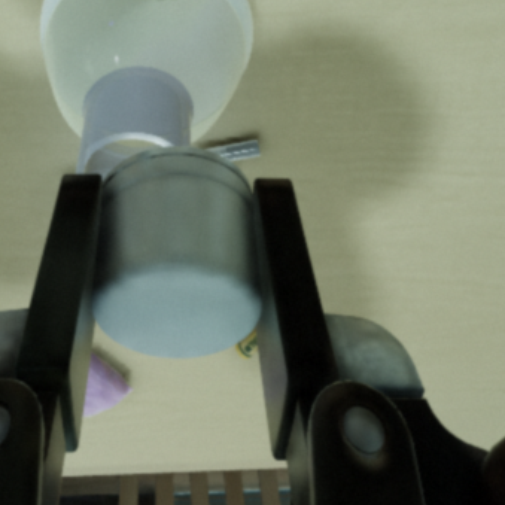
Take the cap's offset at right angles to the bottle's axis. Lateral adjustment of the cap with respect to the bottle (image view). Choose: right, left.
Left
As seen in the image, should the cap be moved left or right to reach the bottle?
Left
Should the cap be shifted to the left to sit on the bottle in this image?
Yes
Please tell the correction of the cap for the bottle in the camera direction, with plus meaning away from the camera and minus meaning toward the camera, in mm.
-1.3 mm
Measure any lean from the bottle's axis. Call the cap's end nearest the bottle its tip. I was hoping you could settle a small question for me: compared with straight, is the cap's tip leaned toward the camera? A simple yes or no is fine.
Yes
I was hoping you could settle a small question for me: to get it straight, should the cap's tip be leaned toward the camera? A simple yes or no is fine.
No
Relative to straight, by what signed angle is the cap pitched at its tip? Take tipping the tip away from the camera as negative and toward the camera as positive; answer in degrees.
+6°
